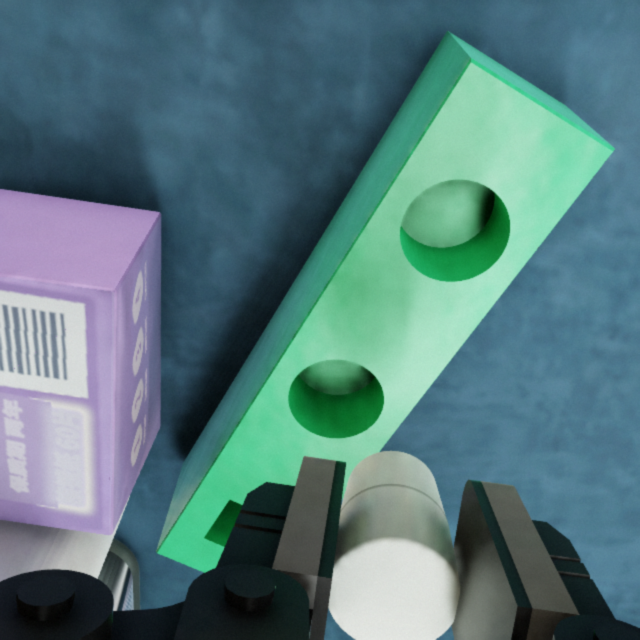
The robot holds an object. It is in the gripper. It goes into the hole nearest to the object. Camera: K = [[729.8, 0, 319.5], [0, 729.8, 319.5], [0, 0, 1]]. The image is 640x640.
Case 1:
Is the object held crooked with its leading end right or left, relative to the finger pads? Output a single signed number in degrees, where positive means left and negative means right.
0

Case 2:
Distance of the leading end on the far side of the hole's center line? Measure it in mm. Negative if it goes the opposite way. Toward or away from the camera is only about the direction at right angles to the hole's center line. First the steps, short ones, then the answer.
Leading end at (391, 489), hole at (336, 400)
Gap along the axis ≈ 32.4 mm
Pushed straight in, it lands at (384, 391)
Its miss has a component of 8.2 px towards the camera
Scale that way ≈ 3.63 px/mm
Offset = 8.2 / 3.63 = 2.3 mm
Final answer: -2.3

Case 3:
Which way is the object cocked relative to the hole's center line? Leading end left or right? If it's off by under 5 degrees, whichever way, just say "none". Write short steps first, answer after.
Leading end at (391, 489)
30 mm back along its center line: (392, 597)
If it were straight, that would be at (401, 624)
The difference has a component of 8.6 px left
At about 6.67 px/mm, that's 8.6 / 6.67 = 1.3 mm
Its back end leans asin(1.3 / 30) = 2° that way, so its leading end points right
Final answer: none

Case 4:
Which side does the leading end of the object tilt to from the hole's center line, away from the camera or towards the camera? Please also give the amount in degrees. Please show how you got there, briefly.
Leading end at (391, 489)
30 mm back along its center line: (392, 597)
If it were straight, that would be at (401, 624)
The difference has a component of 24.4 px towards the camera
At about 4.55 px/mm, that's 24.4 / 4.55 = 5.4 mm
Its back end leans asin(5.4 / 30) = 10° that way, so its leading end points away from the camera
Final answer: Away, 10 degrees

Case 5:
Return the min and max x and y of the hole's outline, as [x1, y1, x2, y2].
[288, 359, 383, 438]

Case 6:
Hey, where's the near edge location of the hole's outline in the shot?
(334, 359)

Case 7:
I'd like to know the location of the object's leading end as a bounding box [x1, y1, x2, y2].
[346, 449, 437, 527]

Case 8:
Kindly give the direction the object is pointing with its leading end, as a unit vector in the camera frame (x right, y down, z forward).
[0.09, -0.32, 0.94]

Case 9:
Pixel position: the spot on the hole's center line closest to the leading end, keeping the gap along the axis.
(333, 498)

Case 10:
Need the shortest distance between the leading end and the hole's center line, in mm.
11.3 mm
